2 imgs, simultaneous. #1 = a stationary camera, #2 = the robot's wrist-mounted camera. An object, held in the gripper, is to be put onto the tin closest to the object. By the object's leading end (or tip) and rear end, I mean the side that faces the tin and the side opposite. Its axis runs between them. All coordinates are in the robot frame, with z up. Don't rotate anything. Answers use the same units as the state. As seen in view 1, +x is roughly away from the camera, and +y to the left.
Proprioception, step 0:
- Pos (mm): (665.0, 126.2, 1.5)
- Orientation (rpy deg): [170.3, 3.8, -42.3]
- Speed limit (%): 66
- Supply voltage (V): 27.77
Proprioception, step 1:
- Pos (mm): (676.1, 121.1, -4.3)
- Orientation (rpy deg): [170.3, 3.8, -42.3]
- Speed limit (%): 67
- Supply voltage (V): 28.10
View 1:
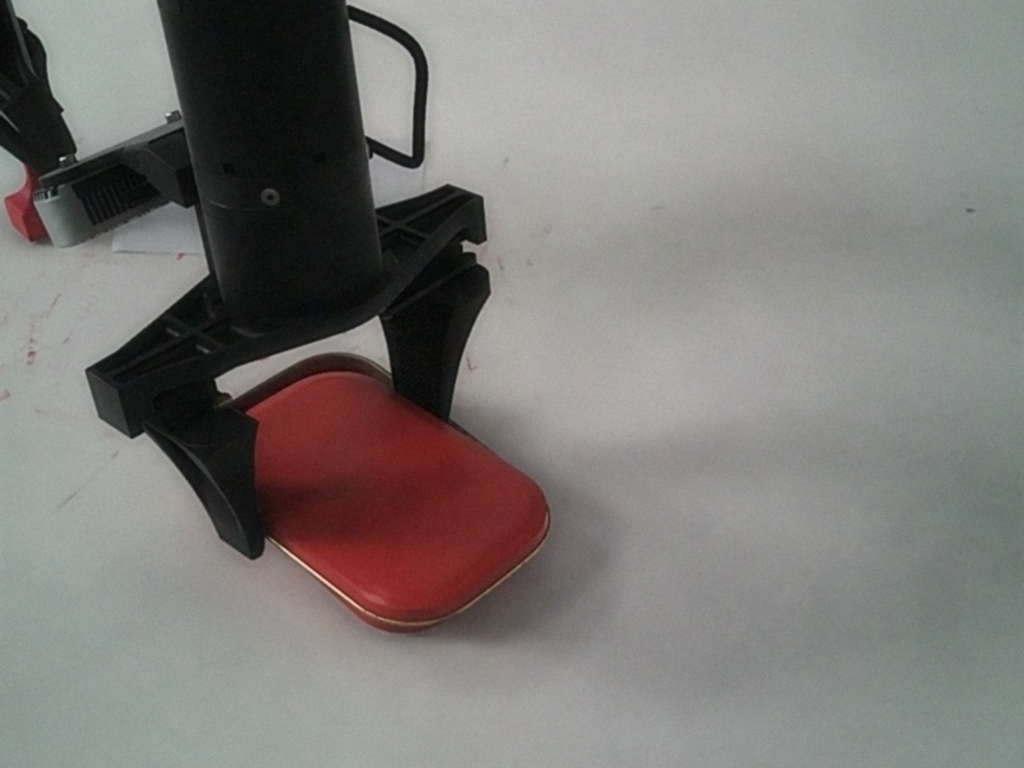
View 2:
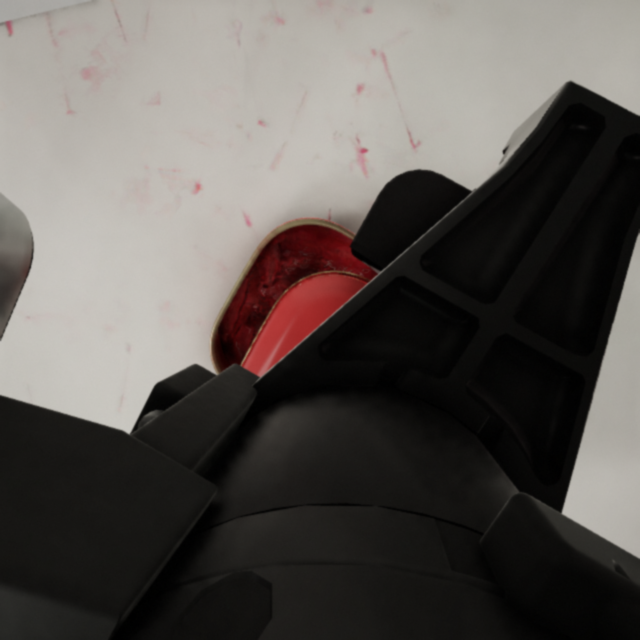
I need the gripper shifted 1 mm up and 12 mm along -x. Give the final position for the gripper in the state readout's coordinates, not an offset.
(664.1, 121.1, -3.3)
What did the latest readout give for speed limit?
67%
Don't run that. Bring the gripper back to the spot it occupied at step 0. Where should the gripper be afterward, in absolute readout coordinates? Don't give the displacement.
(665.0, 126.2, 1.5)
